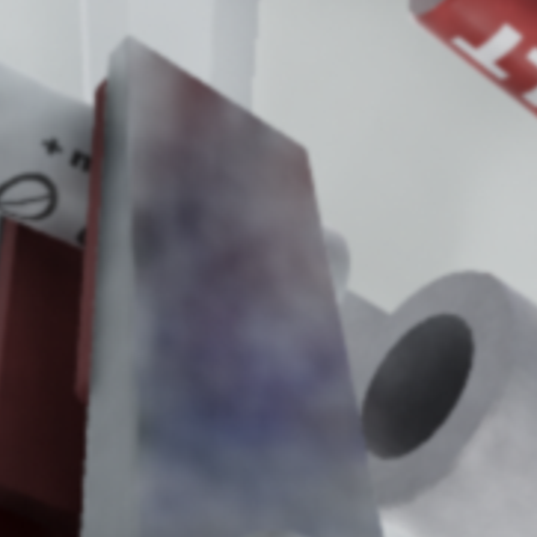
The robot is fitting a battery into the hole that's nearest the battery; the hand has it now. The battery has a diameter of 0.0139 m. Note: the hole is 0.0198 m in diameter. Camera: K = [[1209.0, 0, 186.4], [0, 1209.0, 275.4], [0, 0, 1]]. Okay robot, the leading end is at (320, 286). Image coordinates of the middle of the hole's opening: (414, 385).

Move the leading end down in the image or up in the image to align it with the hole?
down
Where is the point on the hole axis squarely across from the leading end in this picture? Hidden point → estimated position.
(310, 320)
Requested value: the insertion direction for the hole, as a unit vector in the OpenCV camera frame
[0.81, 0.49, 0.33]
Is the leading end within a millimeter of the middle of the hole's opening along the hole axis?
no
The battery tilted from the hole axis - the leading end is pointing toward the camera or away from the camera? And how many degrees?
away, 13 deg
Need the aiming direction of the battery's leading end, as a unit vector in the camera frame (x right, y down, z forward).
[0.78, 0.34, 0.53]
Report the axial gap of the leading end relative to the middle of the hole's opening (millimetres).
16 mm
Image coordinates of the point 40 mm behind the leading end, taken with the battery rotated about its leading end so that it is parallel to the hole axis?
(35, 105)
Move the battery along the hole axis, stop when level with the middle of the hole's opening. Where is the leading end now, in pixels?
(423, 351)
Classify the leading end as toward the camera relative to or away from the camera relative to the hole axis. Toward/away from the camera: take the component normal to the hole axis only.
away
